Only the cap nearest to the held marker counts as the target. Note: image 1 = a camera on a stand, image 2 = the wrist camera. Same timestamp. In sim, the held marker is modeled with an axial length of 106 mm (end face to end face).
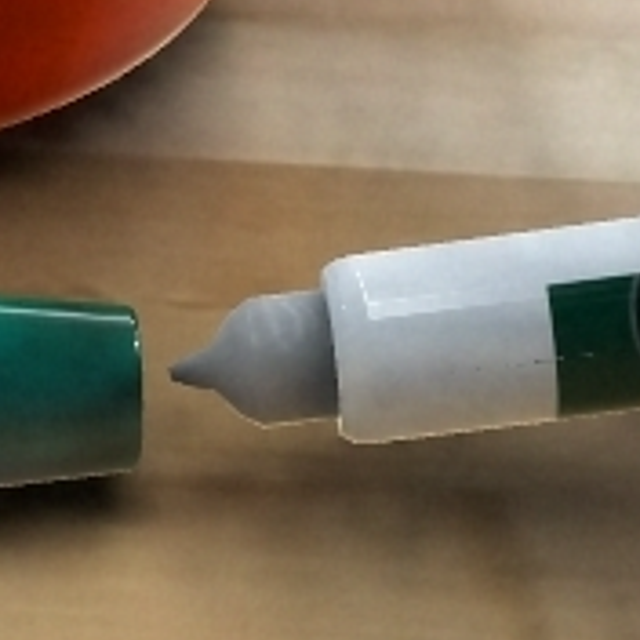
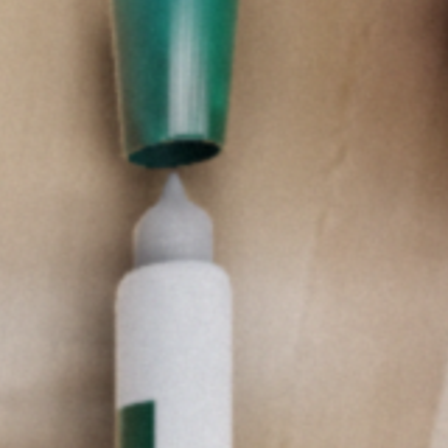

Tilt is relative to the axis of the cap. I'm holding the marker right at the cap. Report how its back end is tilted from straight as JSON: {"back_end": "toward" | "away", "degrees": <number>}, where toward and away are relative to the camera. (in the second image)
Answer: {"back_end": "toward", "degrees": 8}
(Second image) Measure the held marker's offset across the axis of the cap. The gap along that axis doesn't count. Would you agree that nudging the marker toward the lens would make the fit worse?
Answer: Yes
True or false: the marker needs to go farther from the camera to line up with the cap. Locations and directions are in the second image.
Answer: True
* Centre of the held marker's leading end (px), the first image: [169, 374]
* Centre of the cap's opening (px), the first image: [133, 387]
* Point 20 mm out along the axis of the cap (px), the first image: [348, 381]
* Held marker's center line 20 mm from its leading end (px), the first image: [385, 346]
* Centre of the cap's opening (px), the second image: [173, 154]
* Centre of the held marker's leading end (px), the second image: [173, 174]
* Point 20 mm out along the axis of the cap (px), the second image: [172, 295]
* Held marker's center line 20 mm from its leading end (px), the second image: [173, 311]
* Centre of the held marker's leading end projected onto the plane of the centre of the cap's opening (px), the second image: [173, 151]
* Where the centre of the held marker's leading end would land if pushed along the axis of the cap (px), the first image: [135, 375]
